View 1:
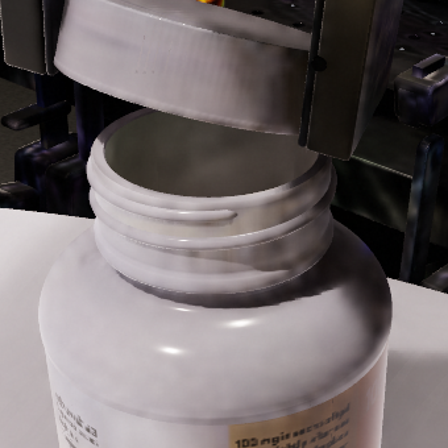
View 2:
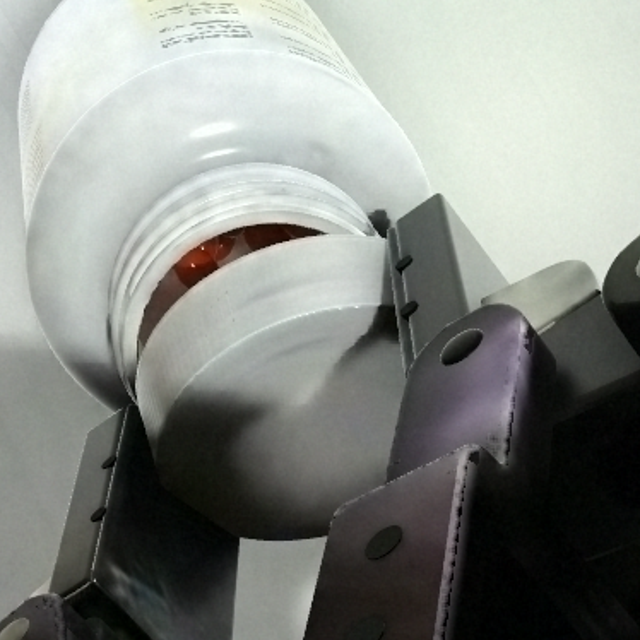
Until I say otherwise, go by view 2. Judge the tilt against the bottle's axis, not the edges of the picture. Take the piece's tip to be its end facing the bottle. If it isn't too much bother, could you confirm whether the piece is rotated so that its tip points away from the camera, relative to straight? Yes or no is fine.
No
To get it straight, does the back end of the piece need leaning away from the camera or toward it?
Toward the camera
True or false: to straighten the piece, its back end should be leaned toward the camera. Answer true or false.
true
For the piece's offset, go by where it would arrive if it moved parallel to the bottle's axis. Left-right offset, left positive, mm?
-3.4 mm
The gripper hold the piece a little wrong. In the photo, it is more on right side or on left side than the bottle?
Right side
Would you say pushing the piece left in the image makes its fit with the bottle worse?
No
